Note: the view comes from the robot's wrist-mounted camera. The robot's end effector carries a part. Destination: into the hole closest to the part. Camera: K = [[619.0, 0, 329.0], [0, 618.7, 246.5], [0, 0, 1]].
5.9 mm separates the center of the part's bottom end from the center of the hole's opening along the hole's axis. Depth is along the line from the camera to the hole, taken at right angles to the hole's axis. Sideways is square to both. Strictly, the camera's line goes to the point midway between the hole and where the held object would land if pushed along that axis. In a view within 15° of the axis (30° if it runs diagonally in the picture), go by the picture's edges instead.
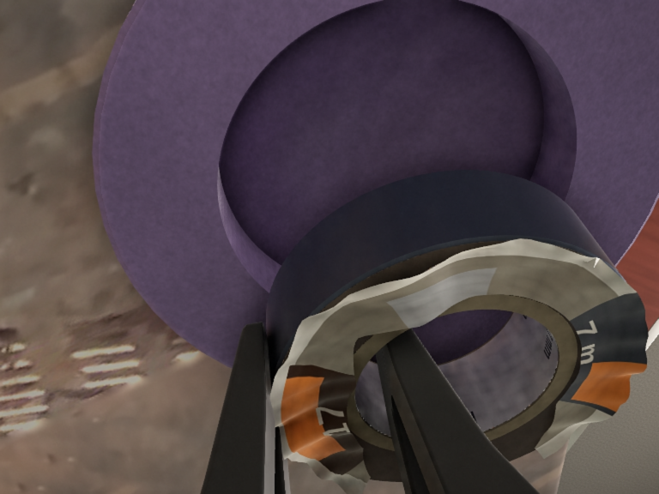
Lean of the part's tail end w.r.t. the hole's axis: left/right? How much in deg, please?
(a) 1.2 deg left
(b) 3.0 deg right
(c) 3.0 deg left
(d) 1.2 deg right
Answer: c
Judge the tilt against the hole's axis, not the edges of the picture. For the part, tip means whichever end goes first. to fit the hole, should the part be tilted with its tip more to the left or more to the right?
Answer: left
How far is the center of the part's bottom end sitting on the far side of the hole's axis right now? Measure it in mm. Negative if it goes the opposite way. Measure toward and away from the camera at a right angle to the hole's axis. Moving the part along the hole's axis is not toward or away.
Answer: +22.7
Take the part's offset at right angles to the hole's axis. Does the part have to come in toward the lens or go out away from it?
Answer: in
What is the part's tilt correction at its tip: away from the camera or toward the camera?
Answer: The tip needs 5.2° away from the camera.
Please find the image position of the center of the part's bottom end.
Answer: (429, 307)
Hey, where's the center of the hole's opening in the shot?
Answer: (401, 188)
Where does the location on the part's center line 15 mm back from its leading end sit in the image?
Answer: (452, 370)
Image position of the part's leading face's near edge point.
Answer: (370, 188)
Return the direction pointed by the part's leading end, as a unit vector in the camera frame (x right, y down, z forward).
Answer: [-0.13, -0.63, 0.77]
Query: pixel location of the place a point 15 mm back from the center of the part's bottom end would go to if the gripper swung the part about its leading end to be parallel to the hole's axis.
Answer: (454, 364)
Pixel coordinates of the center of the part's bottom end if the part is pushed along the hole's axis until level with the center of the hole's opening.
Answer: (421, 288)
